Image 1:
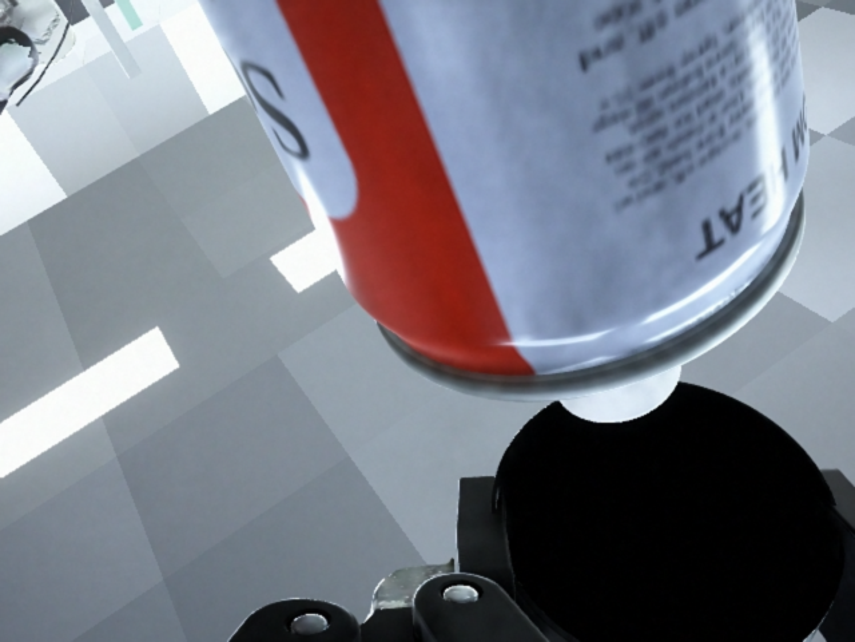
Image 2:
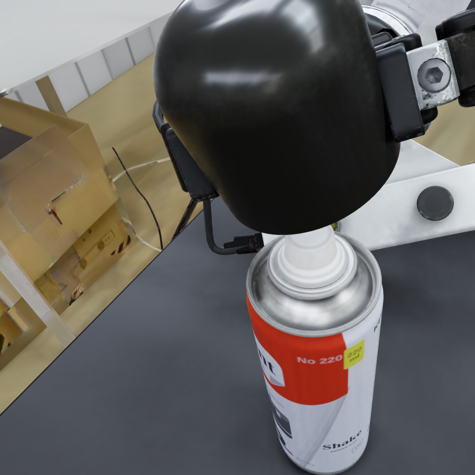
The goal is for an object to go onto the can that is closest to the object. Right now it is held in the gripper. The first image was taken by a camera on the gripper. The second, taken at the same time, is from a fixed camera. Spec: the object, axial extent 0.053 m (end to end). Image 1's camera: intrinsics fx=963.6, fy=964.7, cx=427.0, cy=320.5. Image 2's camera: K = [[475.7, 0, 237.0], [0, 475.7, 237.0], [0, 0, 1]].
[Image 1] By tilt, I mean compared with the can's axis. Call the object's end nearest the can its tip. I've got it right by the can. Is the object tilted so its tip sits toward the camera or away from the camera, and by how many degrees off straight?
Tip toward the camera, 7°
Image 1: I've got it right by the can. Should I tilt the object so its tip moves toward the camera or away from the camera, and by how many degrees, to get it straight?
Tip away from the camera, 7°
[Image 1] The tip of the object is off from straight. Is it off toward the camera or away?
toward
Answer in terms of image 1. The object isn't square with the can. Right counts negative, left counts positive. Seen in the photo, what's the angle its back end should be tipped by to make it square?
-16°
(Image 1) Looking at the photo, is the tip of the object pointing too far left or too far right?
It's pointing too far right.
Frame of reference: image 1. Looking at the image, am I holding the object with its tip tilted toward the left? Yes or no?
No
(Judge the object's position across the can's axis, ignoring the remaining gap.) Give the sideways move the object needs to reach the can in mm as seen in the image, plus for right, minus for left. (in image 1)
-1 mm
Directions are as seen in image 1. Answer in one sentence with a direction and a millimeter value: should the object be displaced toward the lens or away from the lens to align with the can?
It should be displaced 1 mm toward the lens.
